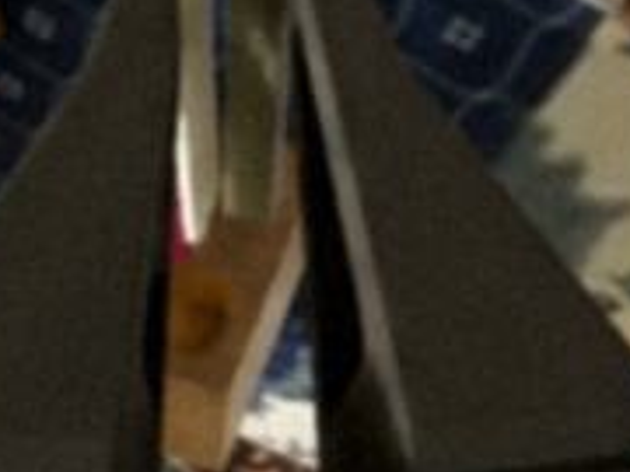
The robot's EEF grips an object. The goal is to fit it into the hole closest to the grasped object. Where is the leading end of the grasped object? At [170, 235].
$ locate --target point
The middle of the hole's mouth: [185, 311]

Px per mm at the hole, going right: 5.3
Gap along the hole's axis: 24 mm
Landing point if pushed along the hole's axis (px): [170, 312]
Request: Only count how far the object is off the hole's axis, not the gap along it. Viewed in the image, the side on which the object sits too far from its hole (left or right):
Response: Left
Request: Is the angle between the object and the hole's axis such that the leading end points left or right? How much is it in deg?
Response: 0°
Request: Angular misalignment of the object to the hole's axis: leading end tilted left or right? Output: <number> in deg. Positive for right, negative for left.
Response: 0
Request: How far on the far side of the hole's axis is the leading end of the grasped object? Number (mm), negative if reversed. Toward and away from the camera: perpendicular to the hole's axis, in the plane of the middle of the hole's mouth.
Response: 0
